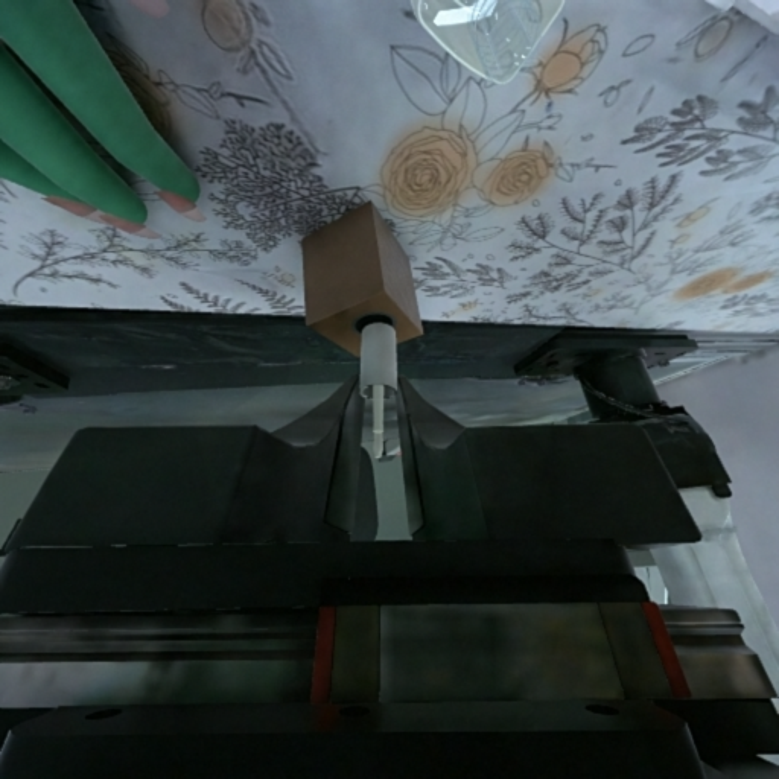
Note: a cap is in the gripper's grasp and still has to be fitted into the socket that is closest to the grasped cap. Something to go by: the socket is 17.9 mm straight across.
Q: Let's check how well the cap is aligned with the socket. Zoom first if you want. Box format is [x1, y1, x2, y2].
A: [300, 300, 470, 470]
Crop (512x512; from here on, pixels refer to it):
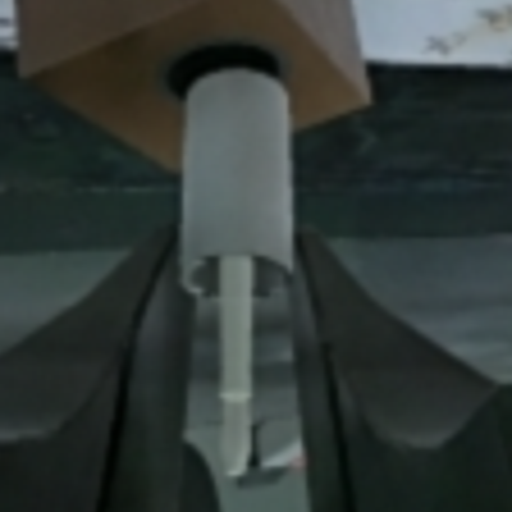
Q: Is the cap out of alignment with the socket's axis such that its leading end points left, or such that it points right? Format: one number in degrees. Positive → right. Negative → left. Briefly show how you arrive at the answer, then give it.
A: Leading end at (237, 98)
50 mm back along its center line: (235, 415)
If it were straight, that would be at (281, 423)
The difference has a component of 44.2 px left
At about 7.59 px/mm, that's 44.2 / 7.59 = 5.8 mm
Its tail end leans asin(5.8 / 50) = 7° that way, so its leading end points right
So: 7
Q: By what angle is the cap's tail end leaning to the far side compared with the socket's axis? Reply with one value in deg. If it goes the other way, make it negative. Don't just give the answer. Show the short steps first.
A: If it were straight, the cap would be seen about 60° from end-on
It's seen about 53° from end-on
Its tail end leans 60 - 53 = 7° to the near side, so its leading end points to the far side
So: -7
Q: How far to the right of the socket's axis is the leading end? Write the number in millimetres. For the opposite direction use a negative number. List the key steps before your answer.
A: Leading end at (237, 98), socket at (223, 75)
Gap along the axis ≈ 5.3 mm
Pushed straight in, it lands at (233, 68)
Its miss has a component of 10.8 px right
Scale that way ≈ 6.46 px/mm
Offset = 10.8 / 6.46 = 1.7 mm
So: 1.7
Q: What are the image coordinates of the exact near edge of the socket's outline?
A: (218, 43)
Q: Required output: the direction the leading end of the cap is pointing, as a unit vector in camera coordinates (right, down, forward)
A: [-0.01, -0.90, 0.44]
